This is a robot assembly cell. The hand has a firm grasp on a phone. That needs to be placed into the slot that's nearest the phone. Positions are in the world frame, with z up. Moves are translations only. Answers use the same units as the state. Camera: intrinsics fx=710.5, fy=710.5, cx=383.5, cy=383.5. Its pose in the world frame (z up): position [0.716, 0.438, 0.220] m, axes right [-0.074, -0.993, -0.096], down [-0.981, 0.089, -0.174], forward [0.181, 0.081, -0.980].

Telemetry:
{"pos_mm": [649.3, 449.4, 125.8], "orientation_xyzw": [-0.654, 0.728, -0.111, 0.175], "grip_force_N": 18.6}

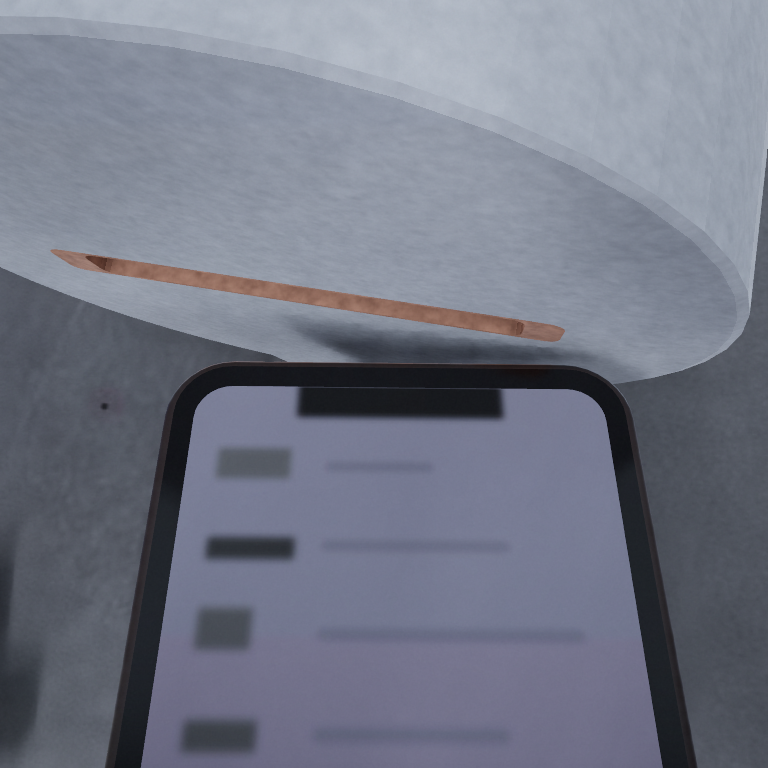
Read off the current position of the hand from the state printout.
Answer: [649.3, 449.4, 125.8]
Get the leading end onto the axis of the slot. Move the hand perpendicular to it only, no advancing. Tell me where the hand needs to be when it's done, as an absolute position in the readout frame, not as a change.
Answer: [654.4, 468.6, 130.0]
